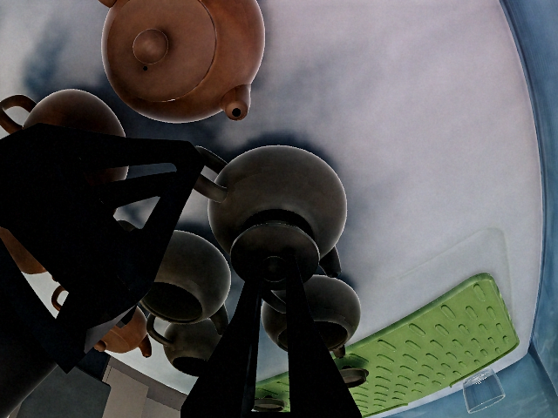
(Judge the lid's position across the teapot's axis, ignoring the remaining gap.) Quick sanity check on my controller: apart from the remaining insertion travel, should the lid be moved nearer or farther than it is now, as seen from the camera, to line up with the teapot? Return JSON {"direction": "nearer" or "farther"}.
{"direction": "nearer"}
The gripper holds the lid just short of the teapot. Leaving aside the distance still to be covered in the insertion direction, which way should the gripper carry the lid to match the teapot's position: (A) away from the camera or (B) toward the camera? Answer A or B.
B
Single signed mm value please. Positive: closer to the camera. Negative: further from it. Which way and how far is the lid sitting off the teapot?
-3
